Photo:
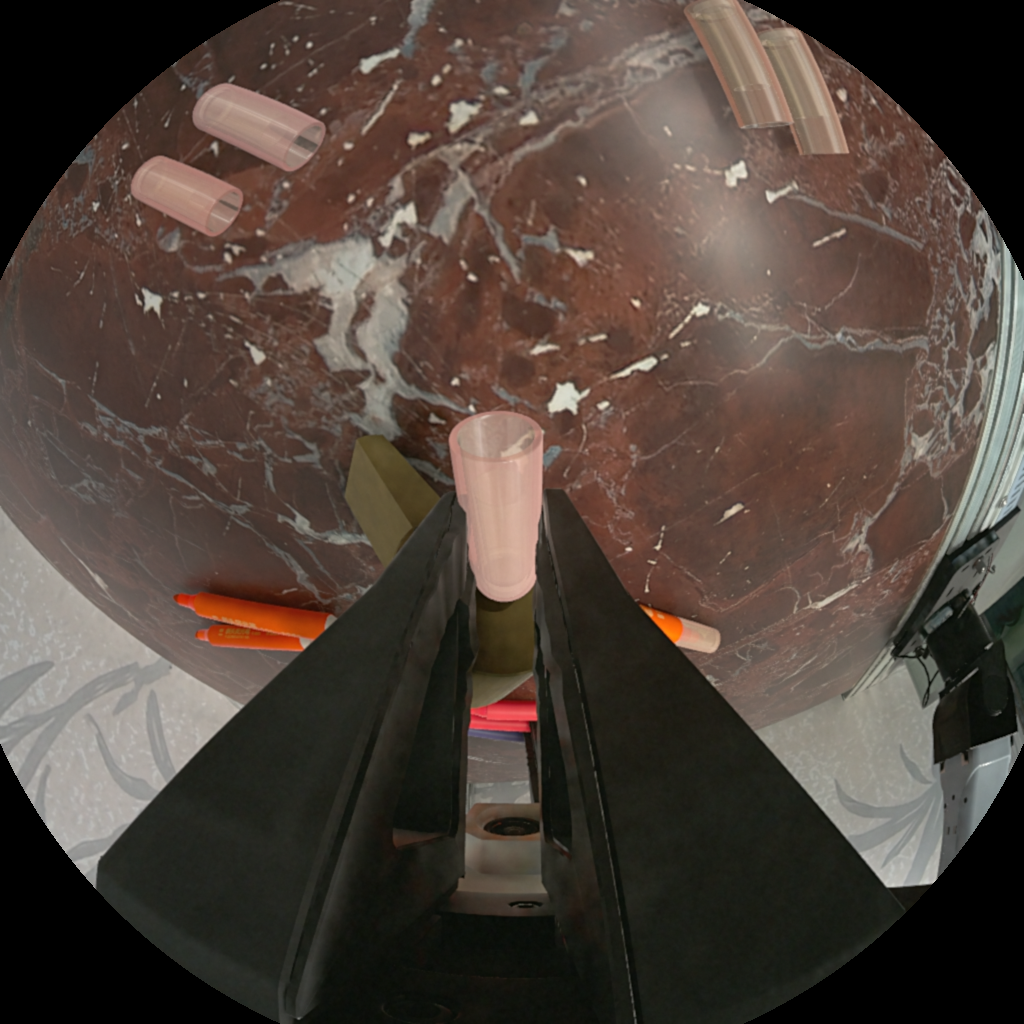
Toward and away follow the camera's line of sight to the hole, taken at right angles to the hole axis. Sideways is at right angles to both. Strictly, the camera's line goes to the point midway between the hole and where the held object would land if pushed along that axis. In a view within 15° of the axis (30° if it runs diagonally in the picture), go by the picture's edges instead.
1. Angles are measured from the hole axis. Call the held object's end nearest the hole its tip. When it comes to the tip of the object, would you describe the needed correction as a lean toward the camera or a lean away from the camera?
Toward

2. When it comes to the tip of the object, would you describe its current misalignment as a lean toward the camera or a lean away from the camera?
Away

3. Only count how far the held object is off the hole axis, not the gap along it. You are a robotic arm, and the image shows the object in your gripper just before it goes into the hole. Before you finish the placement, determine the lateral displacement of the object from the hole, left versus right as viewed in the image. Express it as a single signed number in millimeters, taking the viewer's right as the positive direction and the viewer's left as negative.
+1.8 mm

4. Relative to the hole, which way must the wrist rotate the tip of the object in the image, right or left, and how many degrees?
Left, 22 degrees

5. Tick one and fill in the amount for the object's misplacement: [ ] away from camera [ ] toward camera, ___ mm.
Toward camera, 3.0 mm
